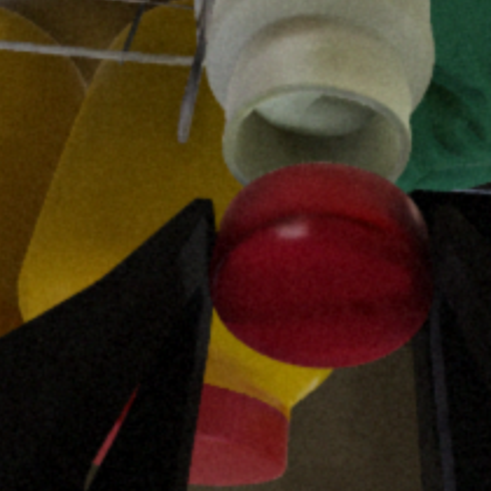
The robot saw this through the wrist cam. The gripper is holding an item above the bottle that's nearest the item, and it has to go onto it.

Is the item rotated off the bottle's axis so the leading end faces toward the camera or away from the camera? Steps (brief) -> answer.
If it were straight, the item would be seen about 57° from end-on
It's seen about 40° from end-on
Its rear end leans 57 - 40 = 17° toward the camera, so its leading end points away from the camera
Answer: Away
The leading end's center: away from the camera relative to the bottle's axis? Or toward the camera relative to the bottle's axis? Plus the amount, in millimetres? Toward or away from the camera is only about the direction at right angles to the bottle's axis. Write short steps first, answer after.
Leading end at (323, 249), bottle at (316, 154)
Gap along the axis ≈ 9.2 mm
Pushed straight on, it lands at (323, 209)
Its miss has a component of 54.0 px away from the camera
Scale that way ≈ 3.4 px/mm
Offset = 54.0 / 3.4 = 15.9 mm
Answer: Away, 15.9 mm
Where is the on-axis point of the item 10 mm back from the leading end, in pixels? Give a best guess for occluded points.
(321, 286)
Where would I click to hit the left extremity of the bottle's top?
(220, 151)
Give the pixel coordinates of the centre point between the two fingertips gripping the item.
(323, 230)
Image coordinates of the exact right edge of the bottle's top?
(411, 156)
